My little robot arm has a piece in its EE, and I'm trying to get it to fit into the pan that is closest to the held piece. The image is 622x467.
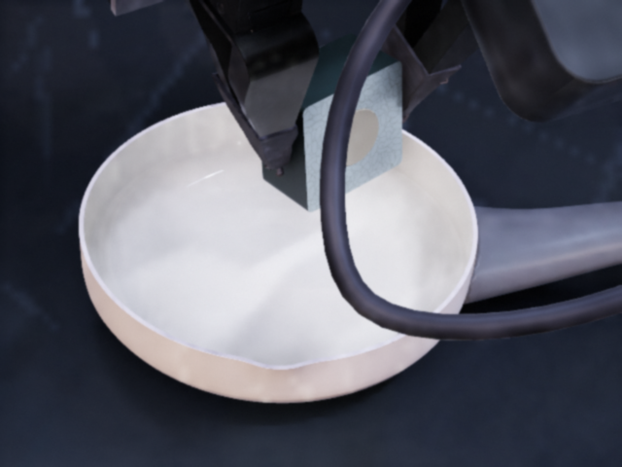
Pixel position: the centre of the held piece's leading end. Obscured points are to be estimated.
(333, 172)
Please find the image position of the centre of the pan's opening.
(275, 218)
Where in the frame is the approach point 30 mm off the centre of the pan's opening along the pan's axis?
(279, 137)
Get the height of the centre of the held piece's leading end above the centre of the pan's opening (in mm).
4.2 mm
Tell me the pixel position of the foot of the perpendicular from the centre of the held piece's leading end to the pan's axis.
(276, 207)
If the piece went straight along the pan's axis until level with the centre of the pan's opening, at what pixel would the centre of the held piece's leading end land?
(332, 183)
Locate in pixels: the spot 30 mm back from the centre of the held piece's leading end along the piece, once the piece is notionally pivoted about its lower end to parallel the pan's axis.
(339, 90)
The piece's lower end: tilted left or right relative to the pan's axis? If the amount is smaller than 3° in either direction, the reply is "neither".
right
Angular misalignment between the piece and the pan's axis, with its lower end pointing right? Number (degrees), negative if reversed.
5
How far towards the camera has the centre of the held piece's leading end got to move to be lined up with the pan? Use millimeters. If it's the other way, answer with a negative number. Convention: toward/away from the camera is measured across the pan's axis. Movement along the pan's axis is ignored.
17.8
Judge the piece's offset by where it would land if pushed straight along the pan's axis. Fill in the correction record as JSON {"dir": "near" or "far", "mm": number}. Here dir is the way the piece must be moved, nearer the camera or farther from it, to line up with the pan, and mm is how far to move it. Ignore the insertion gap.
{"dir": "near", "mm": 17.8}
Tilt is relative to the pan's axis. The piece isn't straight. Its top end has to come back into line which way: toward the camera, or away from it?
toward
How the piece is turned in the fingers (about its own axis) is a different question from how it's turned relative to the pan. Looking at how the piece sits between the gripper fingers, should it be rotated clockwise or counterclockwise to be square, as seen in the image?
Clockwise
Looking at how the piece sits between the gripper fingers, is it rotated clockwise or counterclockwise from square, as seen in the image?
Counterclockwise
